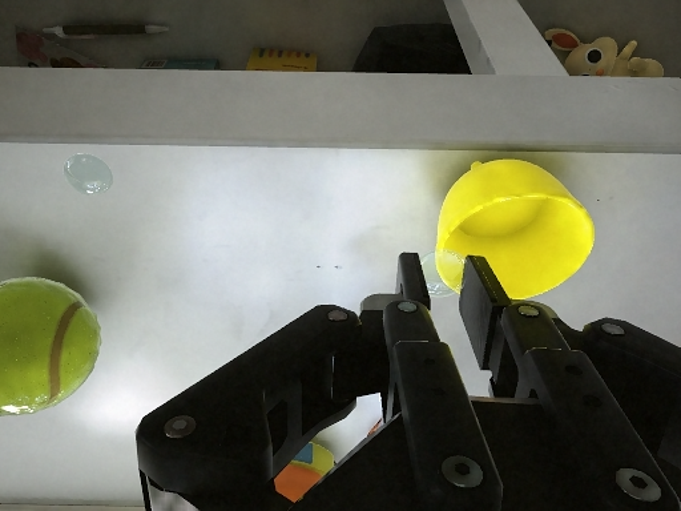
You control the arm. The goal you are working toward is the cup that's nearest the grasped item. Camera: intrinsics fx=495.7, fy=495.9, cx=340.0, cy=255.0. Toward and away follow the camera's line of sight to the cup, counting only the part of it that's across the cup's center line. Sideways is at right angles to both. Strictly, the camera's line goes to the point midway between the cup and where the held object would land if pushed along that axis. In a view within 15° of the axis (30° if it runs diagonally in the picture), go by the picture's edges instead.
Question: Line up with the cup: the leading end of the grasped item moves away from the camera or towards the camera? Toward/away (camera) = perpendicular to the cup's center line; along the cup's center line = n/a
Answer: Away
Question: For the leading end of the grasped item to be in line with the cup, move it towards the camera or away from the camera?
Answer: Away
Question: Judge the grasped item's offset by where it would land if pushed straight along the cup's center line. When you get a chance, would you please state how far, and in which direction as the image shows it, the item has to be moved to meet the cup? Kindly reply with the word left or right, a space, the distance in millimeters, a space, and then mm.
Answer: right 26.4 mm
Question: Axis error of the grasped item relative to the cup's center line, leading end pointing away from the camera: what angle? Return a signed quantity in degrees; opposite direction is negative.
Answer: 8
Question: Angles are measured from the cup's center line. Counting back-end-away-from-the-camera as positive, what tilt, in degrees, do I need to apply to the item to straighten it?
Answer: 8 degrees
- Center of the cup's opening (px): [513, 253]
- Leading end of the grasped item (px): [439, 268]
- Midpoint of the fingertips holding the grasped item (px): [438, 281]
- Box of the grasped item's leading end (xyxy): [411, 246, 466, 288]
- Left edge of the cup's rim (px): [442, 270]
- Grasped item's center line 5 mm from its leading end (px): [440, 277]
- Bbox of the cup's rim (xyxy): [441, 197, 589, 299]
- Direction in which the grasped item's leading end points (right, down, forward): [0.05, -0.60, 0.80]
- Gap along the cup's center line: 17.5 mm
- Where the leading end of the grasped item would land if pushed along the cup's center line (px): [433, 233]
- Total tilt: 8°
